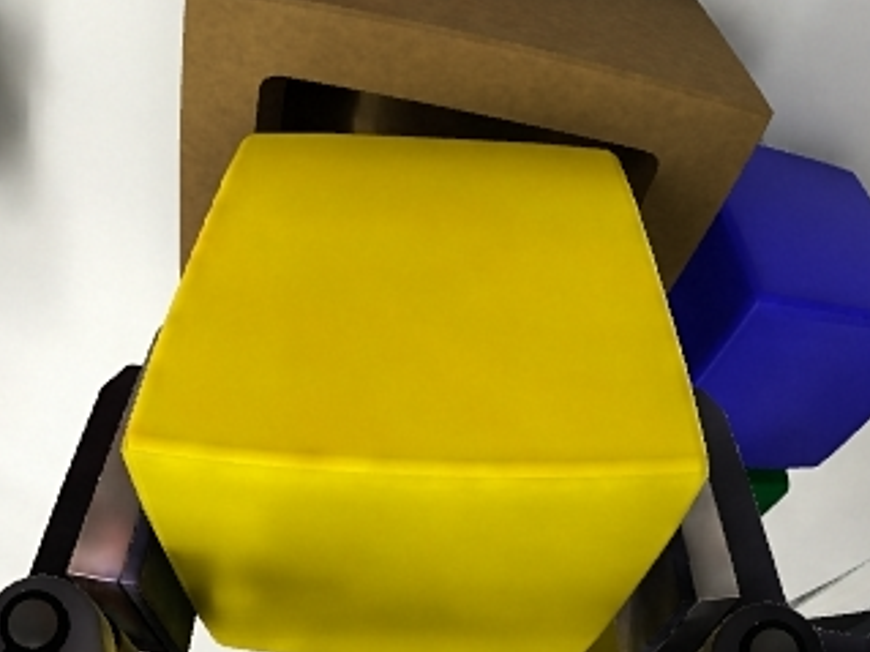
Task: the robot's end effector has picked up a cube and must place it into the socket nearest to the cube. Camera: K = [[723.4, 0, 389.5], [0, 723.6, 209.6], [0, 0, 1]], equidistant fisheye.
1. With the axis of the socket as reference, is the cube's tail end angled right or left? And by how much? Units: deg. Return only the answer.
Right, 1.1 degrees
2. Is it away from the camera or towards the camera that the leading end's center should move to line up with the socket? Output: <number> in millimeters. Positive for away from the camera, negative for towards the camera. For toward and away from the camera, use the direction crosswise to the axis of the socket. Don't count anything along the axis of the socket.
-0.6
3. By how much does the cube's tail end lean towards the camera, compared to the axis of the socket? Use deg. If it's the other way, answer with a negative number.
3.5
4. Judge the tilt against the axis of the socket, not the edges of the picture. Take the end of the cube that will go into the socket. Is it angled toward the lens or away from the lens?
Away from the lens
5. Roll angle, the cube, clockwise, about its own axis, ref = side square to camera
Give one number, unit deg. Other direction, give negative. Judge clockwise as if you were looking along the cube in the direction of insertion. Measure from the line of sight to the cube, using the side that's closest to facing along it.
2.9
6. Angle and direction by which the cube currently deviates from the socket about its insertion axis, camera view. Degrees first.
9.7° counterclockwise
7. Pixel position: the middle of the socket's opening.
[426, 262]
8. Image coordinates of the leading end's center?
[422, 277]
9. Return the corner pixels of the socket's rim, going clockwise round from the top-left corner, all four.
[260, 70], [668, 156], [538, 390], [237, 340]
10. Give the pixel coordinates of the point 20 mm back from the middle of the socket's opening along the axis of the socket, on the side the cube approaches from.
[422, 368]
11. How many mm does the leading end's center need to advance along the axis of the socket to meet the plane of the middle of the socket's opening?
2.7 mm
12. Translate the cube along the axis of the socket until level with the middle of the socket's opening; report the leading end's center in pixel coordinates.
[423, 264]
